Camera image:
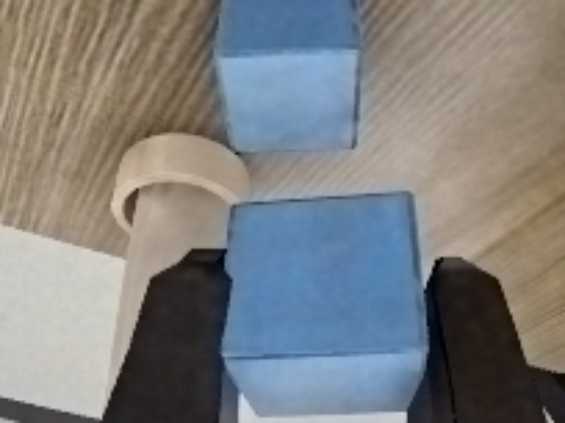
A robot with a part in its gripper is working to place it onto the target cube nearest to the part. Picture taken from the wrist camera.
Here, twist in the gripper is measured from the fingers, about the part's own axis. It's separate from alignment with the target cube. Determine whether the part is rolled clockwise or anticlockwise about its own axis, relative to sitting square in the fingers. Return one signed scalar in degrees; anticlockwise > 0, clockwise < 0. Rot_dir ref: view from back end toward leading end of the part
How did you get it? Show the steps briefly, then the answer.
Across its leading end, its midline runs from (246, 249) to (412, 239)
Square in the fingers, that would run from (244, 243) to (411, 244)
So it's rolled about 7° anticlockwise
Answer: 7
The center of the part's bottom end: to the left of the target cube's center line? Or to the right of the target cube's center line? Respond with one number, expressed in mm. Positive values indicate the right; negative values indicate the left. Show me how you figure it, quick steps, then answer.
Leading end at (328, 244), target cube at (290, 106)
Gap along the axis ≈ 34.2 mm
Pushed straight on, it lands at (326, 104)
Its miss has a component of 35.6 px to the right
Scale that way ≈ 4.84 px/mm
Offset = 35.6 / 4.84 = 7.4 mm
Answer: 7.4
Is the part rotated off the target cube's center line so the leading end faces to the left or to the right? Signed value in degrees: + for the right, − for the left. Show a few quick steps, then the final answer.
Leading end at (328, 244)
20 mm back along its center line: (329, 350)
If it were straight, that would be at (329, 349)
The difference has a component of 0.5 px to the right
At about 6.21 px/mm, that's 0.5 / 6.21 = 0.1 mm
Its back end leans asin(0.1 / 20) = 0° that way
Answer: 0
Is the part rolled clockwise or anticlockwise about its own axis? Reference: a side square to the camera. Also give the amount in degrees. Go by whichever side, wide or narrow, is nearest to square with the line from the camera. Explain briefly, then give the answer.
Across its leading end, its midline runs from (246, 249) to (412, 239)
Square to the camera, that would run from (245, 245) to (412, 243)
So it's rolled about 5° anticlockwise
Answer: Anticlockwise, 5°
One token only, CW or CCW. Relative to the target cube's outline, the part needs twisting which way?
CW
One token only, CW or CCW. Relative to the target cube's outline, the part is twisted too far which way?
CCW
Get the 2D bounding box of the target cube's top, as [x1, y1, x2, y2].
[211, 49, 363, 154]
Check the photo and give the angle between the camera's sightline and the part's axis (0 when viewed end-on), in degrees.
58°
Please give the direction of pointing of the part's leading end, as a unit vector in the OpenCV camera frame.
[0.02, -0.86, 0.51]
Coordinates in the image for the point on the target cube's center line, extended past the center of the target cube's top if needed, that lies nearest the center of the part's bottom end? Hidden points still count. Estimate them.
(286, 245)
